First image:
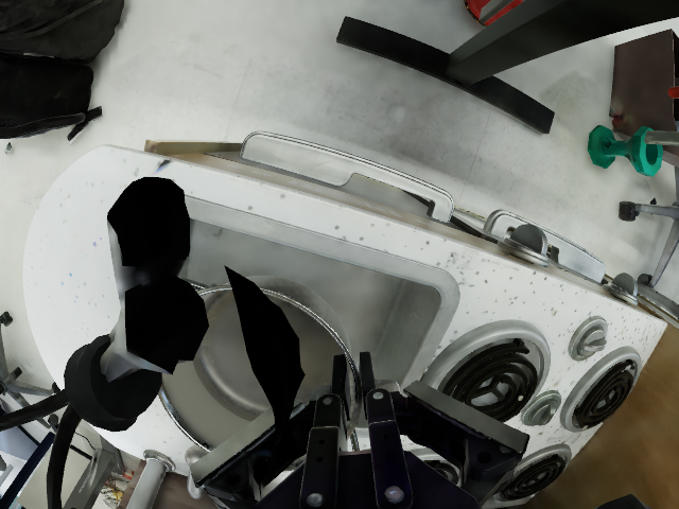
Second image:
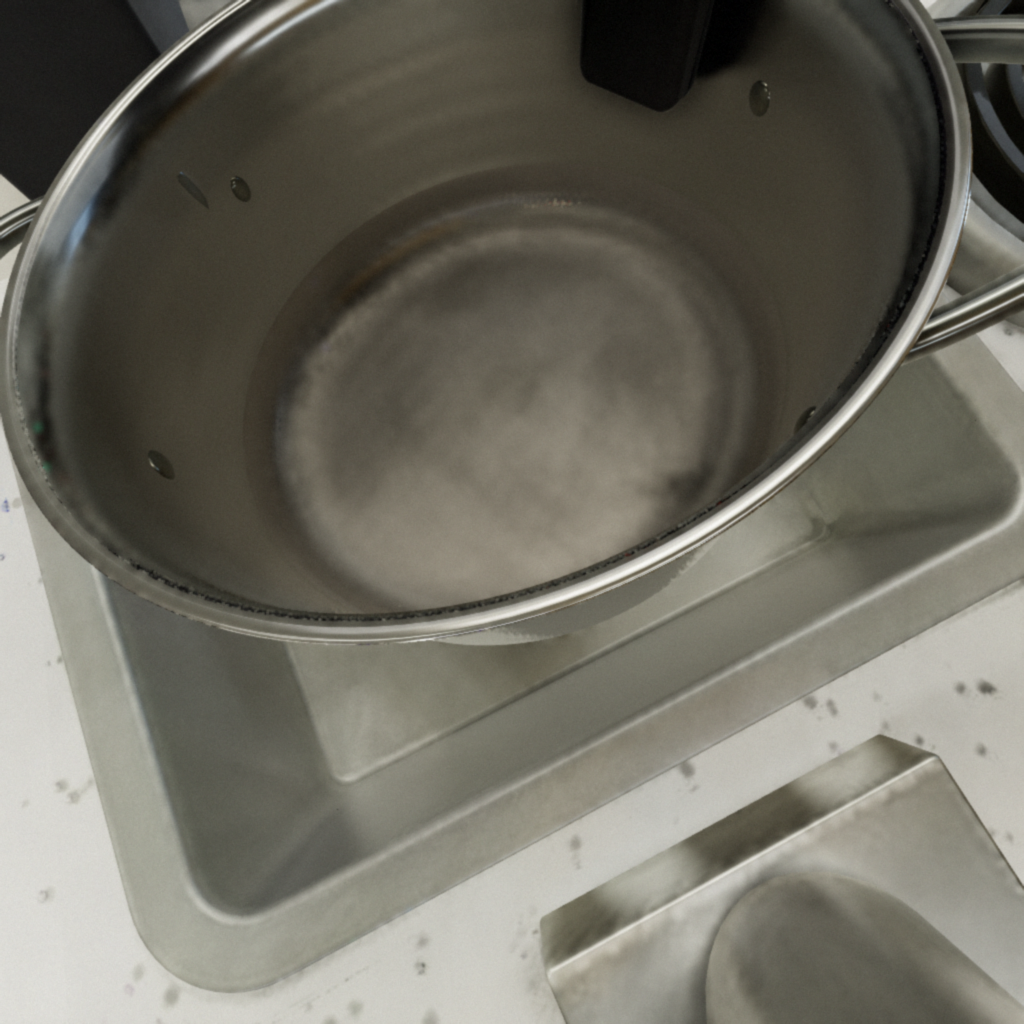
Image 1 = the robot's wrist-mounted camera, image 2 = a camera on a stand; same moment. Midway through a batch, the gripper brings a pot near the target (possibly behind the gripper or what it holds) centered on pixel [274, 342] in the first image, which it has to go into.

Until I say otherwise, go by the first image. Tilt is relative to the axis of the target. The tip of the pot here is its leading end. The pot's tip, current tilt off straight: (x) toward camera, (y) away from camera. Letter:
y
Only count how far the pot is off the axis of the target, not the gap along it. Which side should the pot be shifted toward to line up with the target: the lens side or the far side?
the far side
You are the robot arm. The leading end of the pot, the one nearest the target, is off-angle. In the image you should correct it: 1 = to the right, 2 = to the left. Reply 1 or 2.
2
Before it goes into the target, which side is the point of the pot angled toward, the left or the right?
It's angled toward the right.
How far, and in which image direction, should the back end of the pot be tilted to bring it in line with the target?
6.0° to the right
